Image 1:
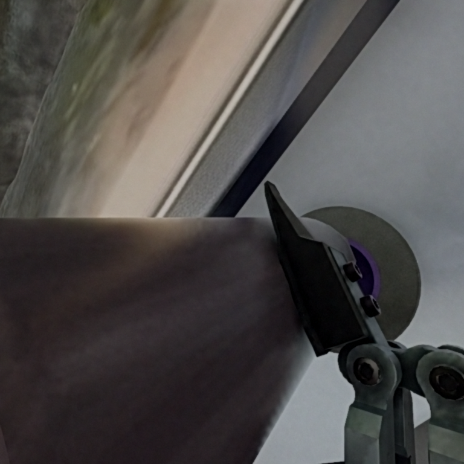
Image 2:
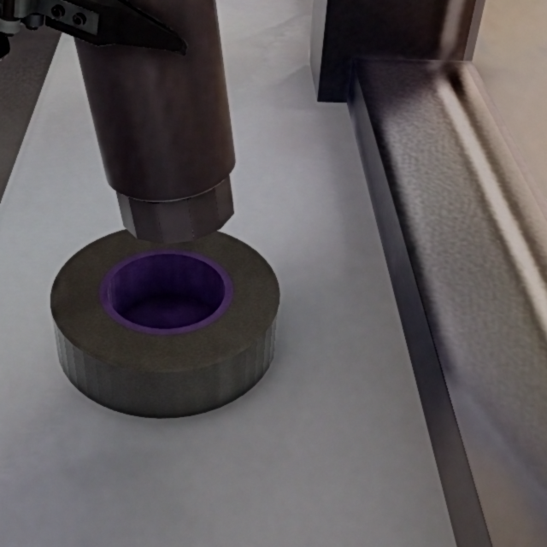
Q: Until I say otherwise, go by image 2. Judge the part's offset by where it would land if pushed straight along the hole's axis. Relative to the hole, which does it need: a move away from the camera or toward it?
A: away

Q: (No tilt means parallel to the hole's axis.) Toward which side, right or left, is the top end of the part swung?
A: left

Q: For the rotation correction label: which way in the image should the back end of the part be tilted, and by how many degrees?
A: Right, 8°

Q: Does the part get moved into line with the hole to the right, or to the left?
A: left

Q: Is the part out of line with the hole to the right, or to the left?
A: right

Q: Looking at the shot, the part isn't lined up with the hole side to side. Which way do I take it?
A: Left

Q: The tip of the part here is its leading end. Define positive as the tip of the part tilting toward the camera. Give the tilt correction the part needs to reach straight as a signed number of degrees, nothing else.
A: -4

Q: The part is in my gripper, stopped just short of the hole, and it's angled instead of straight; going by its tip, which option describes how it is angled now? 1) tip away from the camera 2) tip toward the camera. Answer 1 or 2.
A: 2

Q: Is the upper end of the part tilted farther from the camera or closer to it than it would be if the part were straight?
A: farther
